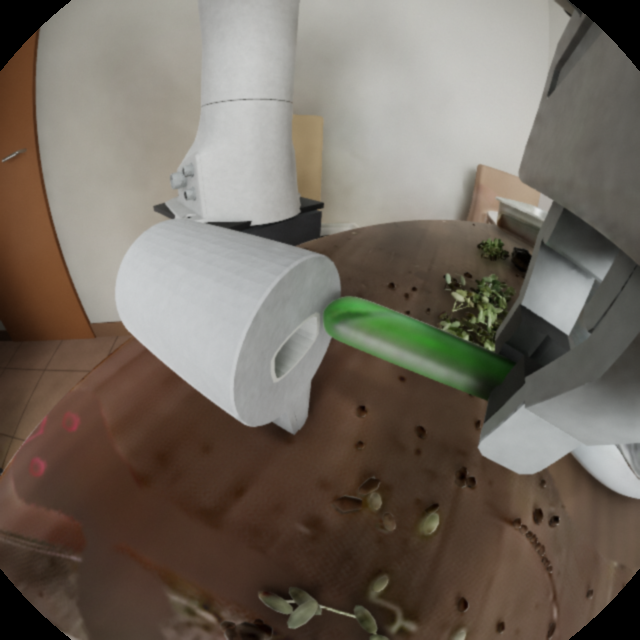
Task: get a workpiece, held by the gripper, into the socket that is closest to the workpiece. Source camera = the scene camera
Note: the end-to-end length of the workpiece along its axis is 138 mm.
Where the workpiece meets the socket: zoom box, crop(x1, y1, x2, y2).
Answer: crop(220, 150, 590, 520)
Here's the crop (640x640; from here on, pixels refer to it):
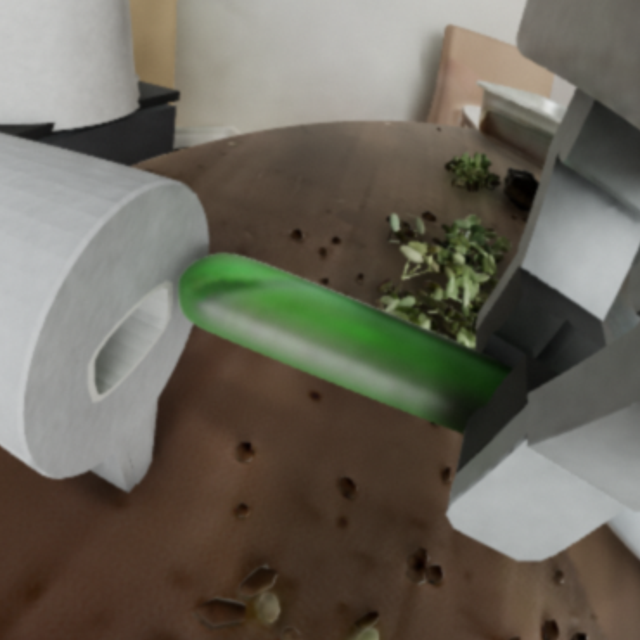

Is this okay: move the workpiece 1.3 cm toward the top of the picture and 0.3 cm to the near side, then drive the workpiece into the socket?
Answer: No. That move goes the wrong way. Shift the workpiece 1.3 cm toward the bottom of the picture and 0.3 cm to the near side. Then guide it straight in.
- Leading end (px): (187, 276)
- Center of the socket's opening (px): (134, 339)
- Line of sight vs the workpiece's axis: 69 degrees
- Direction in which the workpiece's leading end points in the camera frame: [-0.85, -0.36, 0.37]
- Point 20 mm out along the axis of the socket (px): (249, 392)
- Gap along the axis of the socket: 0.3 cm
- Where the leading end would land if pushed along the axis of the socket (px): (172, 270)
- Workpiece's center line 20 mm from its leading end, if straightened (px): (302, 322)
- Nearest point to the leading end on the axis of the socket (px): (148, 346)
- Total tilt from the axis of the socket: 1 degree
